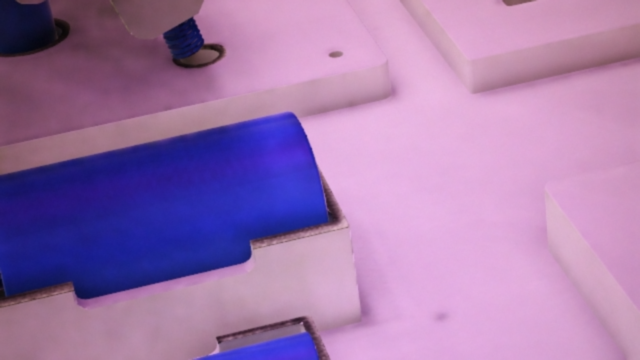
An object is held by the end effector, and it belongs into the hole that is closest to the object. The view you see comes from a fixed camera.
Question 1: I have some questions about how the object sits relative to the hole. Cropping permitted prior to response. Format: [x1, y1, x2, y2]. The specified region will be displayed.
[150, 10, 250, 110]
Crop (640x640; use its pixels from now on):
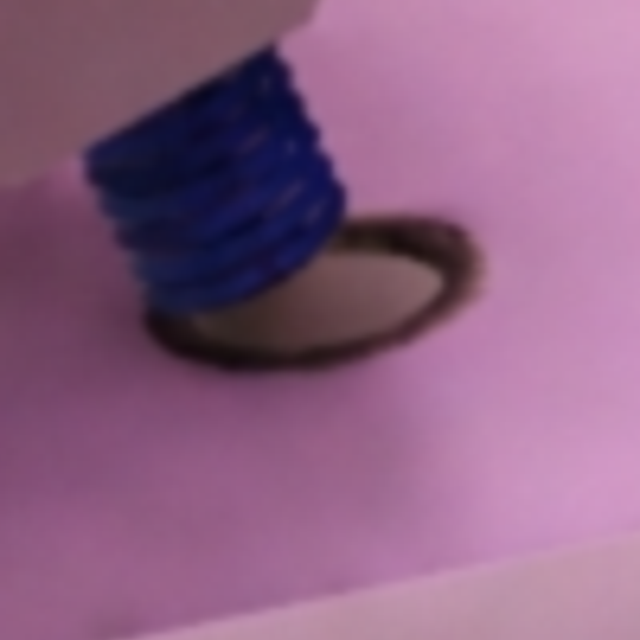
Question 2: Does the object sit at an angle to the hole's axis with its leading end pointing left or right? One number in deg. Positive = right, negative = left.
13
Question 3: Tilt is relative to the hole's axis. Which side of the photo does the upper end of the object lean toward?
The left.
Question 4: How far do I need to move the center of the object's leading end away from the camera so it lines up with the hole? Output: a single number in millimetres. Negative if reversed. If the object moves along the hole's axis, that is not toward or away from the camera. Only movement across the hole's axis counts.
3.6
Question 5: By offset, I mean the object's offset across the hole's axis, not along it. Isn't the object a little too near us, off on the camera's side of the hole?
Yes
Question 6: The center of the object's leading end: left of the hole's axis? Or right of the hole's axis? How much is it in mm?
left, 2.2 mm
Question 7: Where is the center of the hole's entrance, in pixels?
[316, 291]
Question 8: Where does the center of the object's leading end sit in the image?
[247, 252]
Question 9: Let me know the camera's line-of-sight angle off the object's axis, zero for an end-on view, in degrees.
66°
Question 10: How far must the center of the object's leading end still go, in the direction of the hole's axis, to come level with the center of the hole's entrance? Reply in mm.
3.6 mm
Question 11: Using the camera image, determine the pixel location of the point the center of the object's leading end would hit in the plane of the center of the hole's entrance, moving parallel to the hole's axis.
[262, 342]
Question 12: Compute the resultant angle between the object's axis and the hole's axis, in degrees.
13°
